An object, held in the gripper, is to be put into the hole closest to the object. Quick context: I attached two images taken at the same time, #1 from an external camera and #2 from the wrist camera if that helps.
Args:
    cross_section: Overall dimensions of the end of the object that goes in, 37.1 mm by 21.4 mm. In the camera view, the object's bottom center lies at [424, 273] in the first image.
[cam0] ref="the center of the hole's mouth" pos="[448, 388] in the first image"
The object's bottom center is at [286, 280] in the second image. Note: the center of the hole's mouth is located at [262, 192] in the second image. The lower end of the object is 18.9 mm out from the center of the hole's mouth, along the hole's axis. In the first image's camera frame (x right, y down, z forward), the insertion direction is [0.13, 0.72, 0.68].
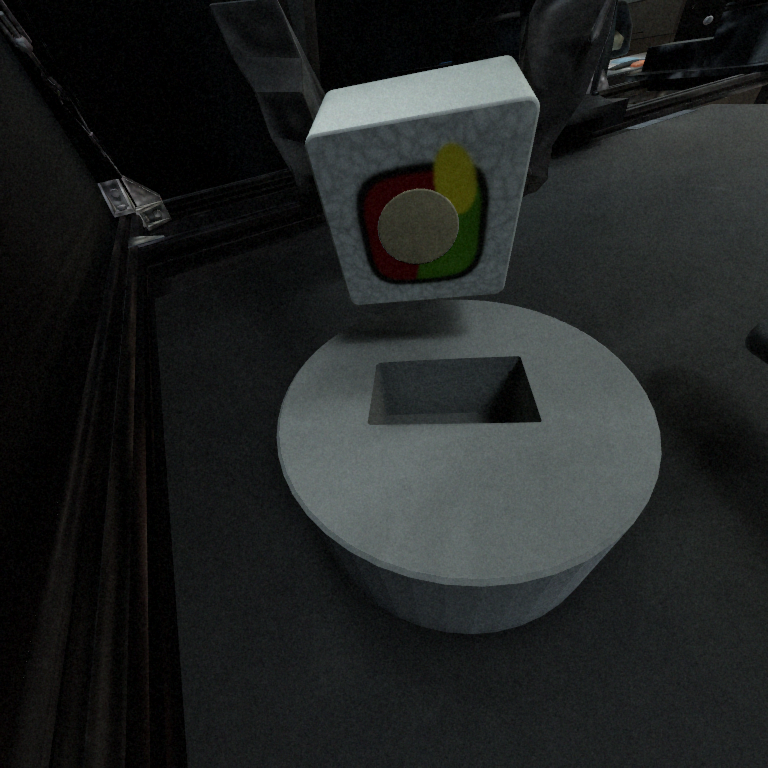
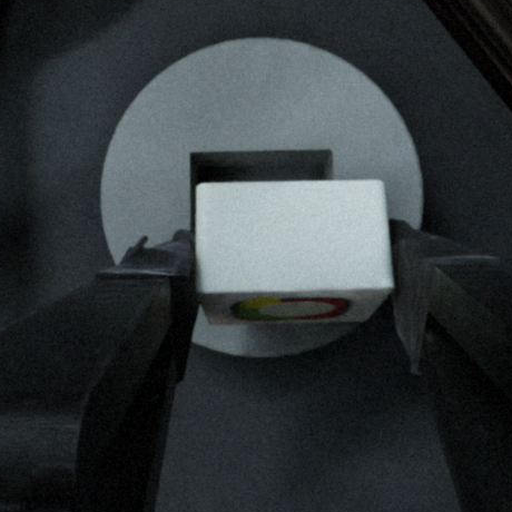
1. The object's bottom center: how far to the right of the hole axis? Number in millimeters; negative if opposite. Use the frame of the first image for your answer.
-5.3
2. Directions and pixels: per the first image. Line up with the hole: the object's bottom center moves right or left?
Right
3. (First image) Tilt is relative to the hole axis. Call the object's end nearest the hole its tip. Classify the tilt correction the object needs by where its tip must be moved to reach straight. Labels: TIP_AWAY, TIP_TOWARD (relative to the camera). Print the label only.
TIP_TOWARD
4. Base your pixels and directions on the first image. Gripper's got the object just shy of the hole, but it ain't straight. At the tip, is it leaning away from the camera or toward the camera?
Away
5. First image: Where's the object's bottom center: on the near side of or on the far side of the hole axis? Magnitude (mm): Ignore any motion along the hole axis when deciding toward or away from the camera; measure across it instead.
23.7 mm to the far side
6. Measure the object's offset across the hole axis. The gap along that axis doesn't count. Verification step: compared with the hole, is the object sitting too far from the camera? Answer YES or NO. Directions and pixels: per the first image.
YES
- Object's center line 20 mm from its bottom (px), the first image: [419, 195]
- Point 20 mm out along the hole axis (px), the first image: [448, 319]
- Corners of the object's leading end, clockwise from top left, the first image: [359, 256], [491, 242], [502, 294], [352, 306]
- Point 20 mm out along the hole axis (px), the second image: [263, 180]
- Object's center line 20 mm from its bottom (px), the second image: [291, 257]
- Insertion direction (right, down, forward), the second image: [-0.01, 0.13, 0.99]
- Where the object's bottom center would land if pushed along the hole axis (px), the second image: [283, 281]
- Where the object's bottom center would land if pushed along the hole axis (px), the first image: [427, 333]
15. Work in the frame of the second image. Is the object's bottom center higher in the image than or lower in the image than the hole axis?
Lower
